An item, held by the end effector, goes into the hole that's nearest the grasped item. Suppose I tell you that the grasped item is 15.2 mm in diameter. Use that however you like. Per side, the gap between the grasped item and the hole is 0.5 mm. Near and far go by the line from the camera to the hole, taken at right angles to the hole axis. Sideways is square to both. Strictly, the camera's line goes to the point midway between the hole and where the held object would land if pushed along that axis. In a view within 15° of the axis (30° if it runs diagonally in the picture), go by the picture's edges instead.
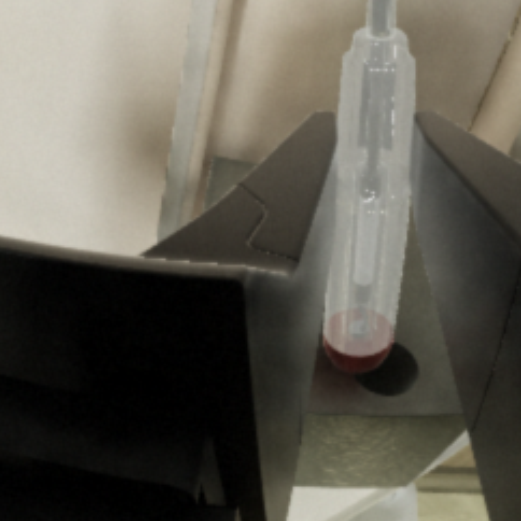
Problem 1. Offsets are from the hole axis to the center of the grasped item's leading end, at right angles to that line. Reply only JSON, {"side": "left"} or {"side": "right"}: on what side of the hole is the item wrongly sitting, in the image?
{"side": "left"}

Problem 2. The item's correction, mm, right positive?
7.0 mm

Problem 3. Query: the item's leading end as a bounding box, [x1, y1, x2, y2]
[328, 336, 384, 376]

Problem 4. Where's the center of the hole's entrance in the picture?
(385, 366)

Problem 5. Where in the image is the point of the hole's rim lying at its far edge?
(398, 343)

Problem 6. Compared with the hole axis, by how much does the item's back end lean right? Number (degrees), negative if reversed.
-15

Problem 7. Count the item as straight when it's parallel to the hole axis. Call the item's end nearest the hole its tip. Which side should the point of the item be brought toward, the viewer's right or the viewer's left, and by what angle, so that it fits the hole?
The viewer's left, 15°

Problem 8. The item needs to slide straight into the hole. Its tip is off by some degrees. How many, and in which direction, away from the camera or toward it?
2 degrees, toward the camera.

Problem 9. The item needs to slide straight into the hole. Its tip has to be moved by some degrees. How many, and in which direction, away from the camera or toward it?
2 degrees, away from the camera.

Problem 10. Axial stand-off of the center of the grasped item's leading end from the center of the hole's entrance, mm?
3.0 mm

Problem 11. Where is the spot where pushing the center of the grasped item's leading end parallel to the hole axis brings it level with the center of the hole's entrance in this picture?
(352, 362)

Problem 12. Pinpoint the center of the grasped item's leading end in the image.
(356, 355)
